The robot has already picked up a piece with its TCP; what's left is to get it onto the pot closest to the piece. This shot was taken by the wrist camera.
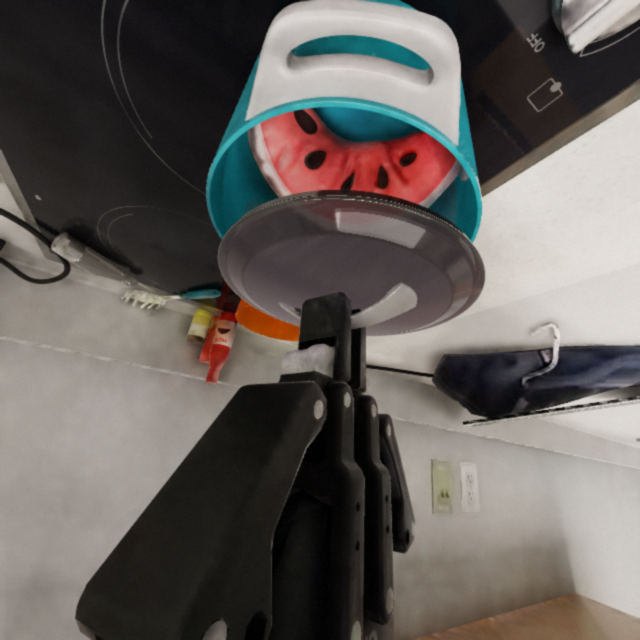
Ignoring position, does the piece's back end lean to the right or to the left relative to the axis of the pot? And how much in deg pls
left, 1 degree
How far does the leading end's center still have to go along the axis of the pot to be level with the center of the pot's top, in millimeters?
14.8 mm
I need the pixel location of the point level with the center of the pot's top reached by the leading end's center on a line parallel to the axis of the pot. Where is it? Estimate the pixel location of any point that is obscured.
(347, 257)
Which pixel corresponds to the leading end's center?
(345, 284)
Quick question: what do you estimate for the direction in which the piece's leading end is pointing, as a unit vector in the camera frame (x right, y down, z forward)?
[0.13, -0.92, 0.38]
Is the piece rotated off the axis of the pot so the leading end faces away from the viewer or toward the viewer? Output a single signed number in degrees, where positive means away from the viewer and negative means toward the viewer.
-1
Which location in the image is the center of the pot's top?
(334, 227)
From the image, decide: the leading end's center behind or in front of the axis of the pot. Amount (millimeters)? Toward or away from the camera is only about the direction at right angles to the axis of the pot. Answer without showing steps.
behind, 20.2 mm
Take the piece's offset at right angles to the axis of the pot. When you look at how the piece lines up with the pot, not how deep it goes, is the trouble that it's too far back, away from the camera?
Yes
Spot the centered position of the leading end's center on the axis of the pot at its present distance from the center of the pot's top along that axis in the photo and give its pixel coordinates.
(330, 256)
